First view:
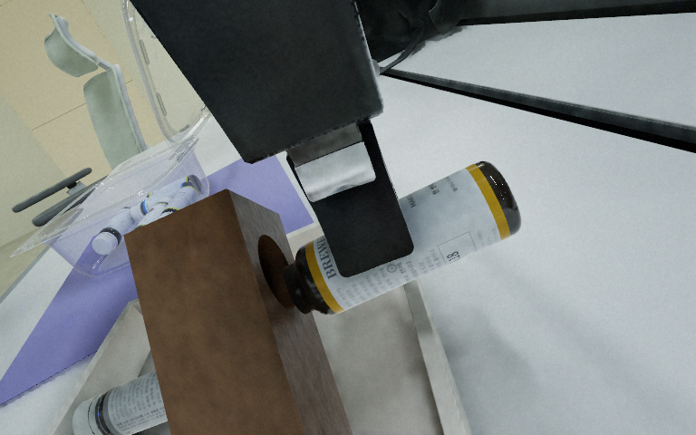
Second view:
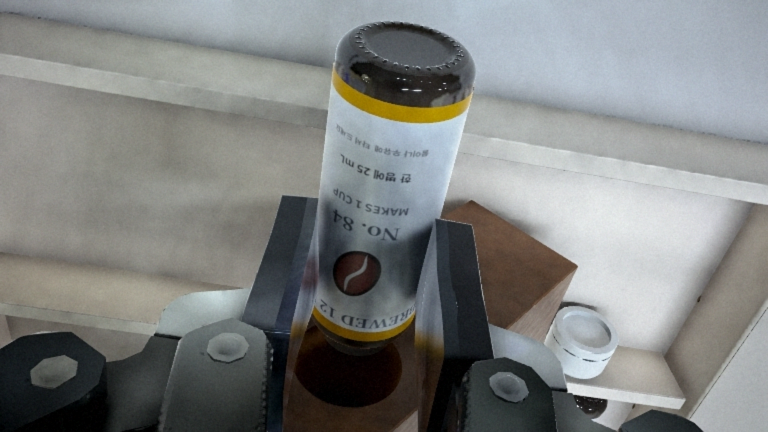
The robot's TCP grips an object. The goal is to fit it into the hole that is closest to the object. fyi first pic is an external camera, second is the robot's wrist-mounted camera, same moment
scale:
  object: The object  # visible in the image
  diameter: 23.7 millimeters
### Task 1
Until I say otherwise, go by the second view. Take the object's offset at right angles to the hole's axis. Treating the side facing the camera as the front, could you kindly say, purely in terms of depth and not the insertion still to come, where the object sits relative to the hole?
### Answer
Behind it
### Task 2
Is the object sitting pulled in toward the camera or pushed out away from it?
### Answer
Pushed out away from the camera, 7.9 mm.
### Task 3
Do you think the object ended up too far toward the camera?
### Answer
No
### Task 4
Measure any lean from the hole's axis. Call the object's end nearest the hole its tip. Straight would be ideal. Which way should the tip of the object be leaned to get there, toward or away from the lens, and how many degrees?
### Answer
Toward the lens, 2°
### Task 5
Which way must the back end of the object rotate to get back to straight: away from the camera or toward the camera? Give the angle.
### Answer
Away from the camera, 2°
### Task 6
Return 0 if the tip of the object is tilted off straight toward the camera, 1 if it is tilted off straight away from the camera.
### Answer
1
